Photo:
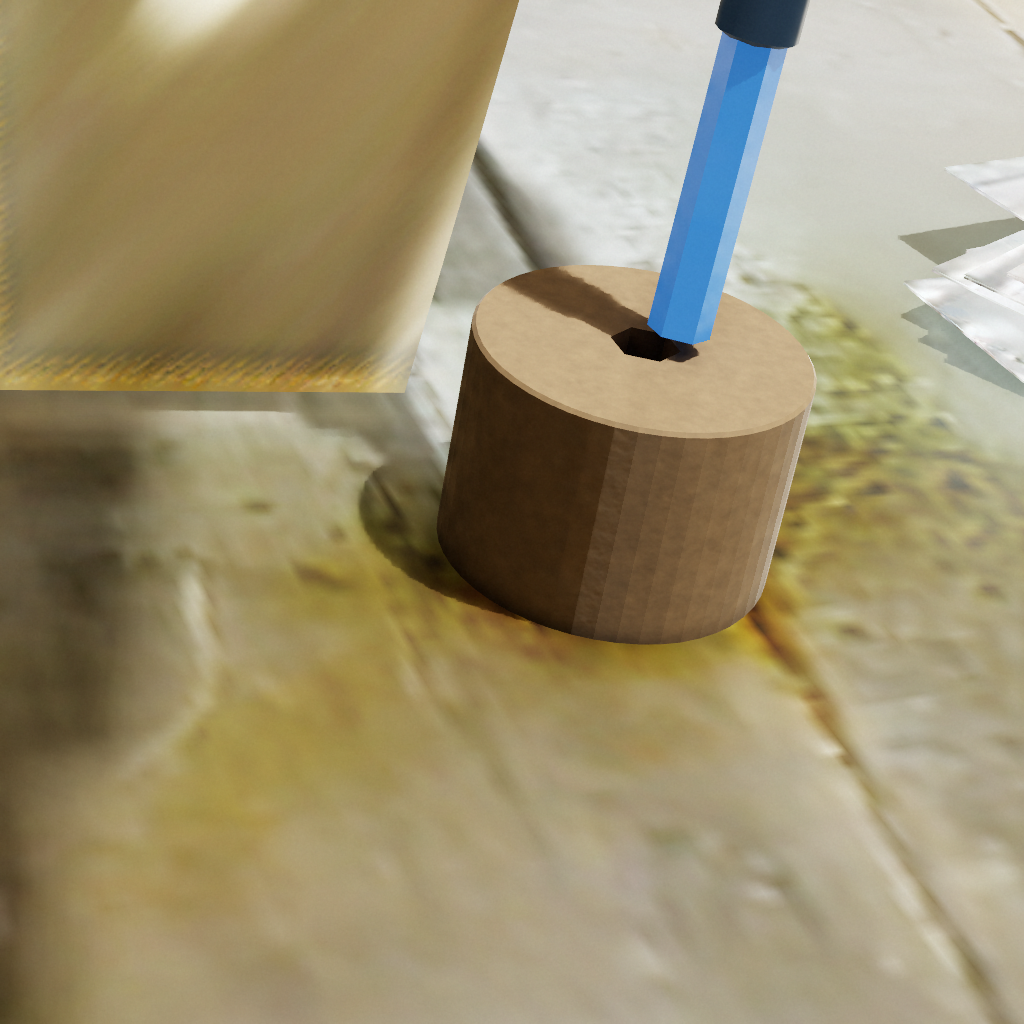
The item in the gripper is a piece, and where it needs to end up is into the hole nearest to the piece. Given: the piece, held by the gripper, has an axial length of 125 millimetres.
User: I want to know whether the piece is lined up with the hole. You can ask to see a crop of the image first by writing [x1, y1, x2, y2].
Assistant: [530, 90, 820, 380]
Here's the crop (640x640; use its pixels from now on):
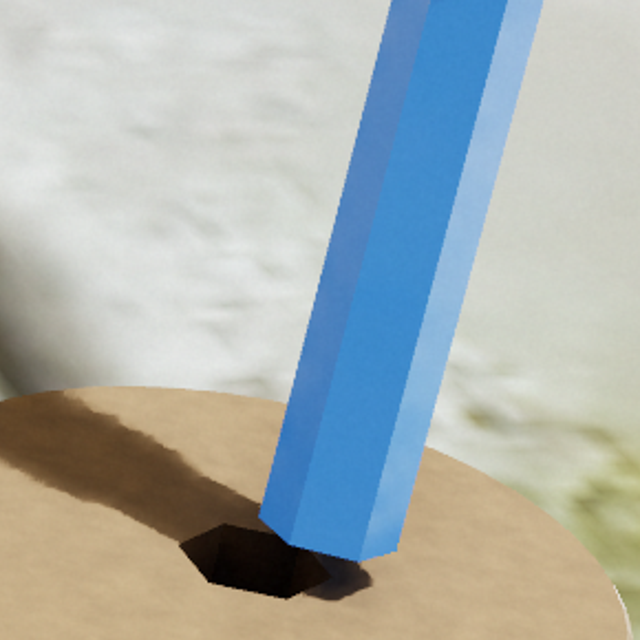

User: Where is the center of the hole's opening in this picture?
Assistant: (255, 561)

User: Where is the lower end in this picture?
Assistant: (327, 534)

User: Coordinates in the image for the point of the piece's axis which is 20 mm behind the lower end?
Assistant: (402, 249)

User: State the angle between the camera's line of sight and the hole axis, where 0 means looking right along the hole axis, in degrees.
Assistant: 63.3

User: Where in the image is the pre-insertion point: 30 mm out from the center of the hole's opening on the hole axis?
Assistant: (344, 148)

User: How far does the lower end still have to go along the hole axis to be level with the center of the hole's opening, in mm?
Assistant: 2.8 mm

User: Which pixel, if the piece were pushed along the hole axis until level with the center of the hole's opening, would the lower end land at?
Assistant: (319, 571)

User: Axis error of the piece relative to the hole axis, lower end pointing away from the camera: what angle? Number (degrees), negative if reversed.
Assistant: -8.0

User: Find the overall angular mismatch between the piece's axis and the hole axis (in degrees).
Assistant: 8.2
